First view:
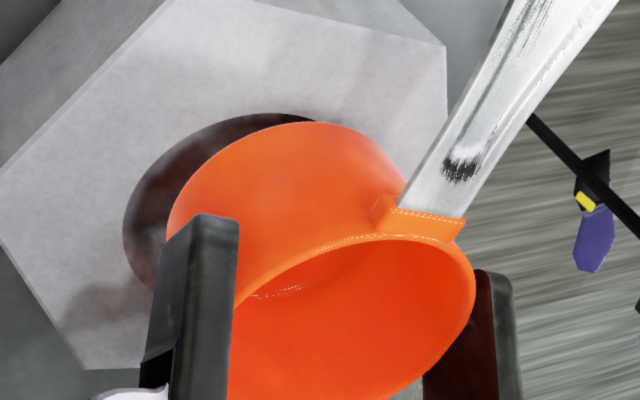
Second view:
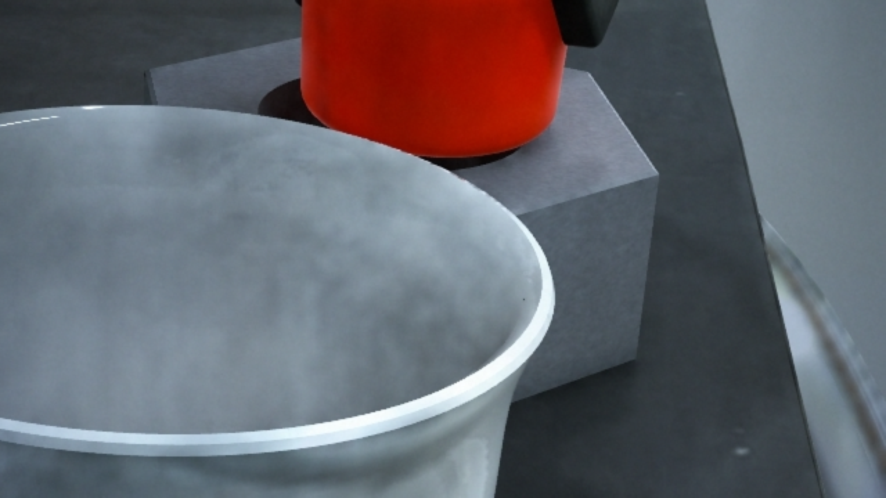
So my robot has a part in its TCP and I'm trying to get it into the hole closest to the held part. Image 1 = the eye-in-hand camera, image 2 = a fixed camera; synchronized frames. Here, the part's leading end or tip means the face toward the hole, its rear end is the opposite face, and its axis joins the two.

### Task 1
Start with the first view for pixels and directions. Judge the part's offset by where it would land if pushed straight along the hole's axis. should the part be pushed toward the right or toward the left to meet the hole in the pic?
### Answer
toward the left

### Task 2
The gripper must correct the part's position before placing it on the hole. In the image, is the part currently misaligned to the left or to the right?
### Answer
To the right

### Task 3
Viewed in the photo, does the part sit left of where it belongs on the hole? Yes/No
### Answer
No

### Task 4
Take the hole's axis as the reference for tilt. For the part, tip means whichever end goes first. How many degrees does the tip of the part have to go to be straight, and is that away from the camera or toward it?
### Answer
3°, away from the camera

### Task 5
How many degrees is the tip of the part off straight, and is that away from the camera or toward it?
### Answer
3°, toward the camera
